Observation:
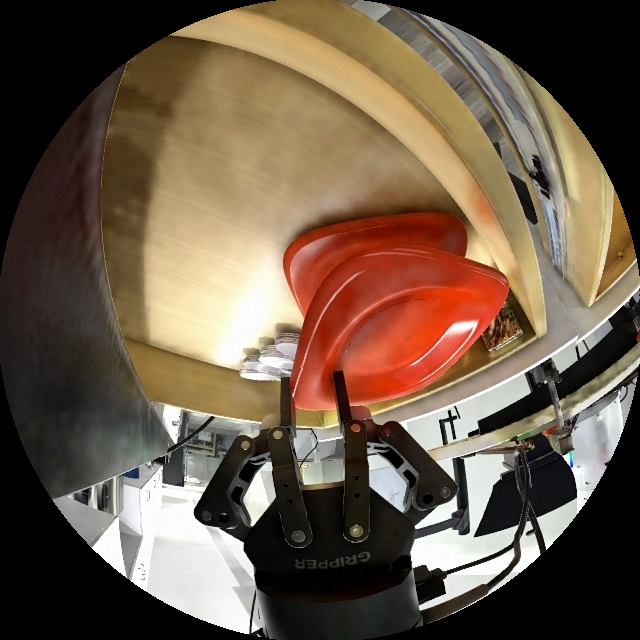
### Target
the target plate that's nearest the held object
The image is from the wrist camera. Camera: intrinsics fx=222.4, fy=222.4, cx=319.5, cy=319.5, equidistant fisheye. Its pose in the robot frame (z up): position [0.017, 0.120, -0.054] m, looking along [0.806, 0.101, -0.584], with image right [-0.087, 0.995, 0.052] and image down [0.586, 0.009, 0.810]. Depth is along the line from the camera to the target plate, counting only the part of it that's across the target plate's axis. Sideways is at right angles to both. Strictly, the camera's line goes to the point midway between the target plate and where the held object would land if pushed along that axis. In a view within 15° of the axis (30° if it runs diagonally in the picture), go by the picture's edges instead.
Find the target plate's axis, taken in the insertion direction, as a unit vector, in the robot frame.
[0.00, 0.00, -1.00]
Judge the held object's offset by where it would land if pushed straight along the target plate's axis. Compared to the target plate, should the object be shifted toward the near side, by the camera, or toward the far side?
Toward the far side, 17.9 mm.
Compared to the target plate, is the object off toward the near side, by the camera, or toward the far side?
Toward the near side, 17.9 mm.
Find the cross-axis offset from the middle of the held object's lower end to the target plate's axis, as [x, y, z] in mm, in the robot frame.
[16.9, 6.3, 0.0]
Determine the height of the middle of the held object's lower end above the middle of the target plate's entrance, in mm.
56.3 mm
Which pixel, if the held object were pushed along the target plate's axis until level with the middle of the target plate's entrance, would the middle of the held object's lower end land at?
(381,283)
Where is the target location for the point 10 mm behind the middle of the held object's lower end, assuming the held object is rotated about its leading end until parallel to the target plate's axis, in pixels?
(401,353)
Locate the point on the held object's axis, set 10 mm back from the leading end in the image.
(404,351)
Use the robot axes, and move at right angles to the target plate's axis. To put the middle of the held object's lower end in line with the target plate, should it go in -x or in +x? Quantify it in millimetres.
+x, 16.9 mm
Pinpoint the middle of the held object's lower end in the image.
(398,340)
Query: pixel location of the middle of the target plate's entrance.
(382,296)
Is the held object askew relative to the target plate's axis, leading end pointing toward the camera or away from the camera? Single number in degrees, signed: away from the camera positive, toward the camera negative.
+2
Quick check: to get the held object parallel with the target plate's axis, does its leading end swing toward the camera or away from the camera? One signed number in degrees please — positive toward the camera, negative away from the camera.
+2
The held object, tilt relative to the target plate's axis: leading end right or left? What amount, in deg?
left, 11°
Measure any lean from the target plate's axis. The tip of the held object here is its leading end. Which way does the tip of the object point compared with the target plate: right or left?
Left
